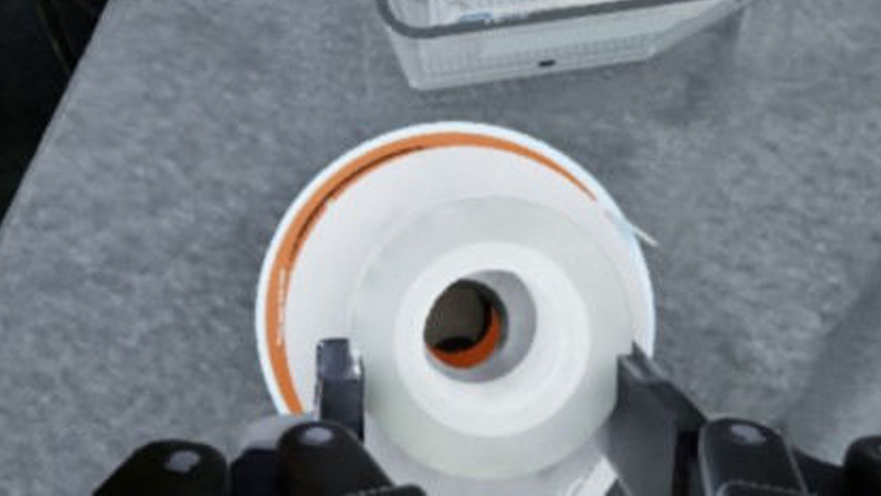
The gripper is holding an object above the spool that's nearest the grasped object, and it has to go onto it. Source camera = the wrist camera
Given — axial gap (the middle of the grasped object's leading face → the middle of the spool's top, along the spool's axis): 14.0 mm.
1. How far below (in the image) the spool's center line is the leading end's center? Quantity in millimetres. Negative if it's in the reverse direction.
0.2
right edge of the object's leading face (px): (602, 320)
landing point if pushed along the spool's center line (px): (467, 324)
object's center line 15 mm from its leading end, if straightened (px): (482, 319)
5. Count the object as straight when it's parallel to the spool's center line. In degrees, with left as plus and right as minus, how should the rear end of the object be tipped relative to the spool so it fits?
+4°
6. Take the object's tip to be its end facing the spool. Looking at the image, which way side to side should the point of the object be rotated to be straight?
Right
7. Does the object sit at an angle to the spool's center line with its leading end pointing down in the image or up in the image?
up
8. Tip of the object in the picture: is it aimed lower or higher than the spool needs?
higher
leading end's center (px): (474, 322)
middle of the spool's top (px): (465, 323)
